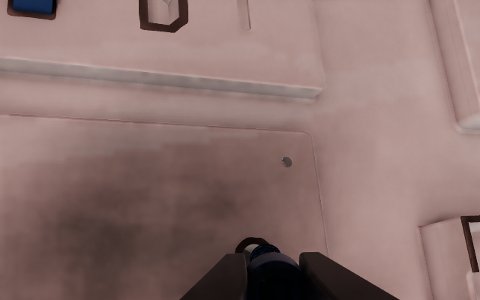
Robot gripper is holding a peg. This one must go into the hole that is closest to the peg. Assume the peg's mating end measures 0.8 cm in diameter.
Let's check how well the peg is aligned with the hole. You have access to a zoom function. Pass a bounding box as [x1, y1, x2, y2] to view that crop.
[110, 70, 340, 300]
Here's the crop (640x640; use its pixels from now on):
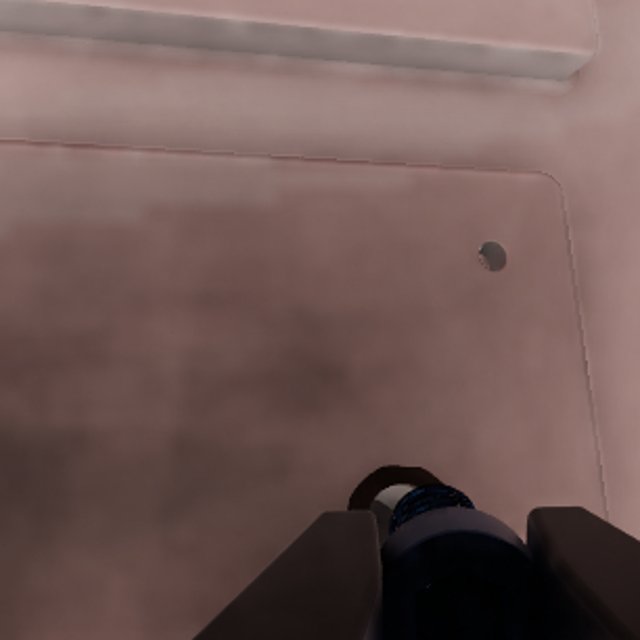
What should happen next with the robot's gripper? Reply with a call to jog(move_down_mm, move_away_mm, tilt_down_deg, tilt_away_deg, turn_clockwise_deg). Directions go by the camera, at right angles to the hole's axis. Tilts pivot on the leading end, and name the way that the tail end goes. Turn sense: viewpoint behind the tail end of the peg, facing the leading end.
jog(-0.6, 5.1, -13, 27, 0)
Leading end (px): [434, 527]
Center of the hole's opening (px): [406, 528]
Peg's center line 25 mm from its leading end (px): [459, 607]
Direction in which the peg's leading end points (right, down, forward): [-0.02, -0.02, 1.00]
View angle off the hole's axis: 25.7°
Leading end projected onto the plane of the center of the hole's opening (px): [363, 548]
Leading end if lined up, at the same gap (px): [480, 506]
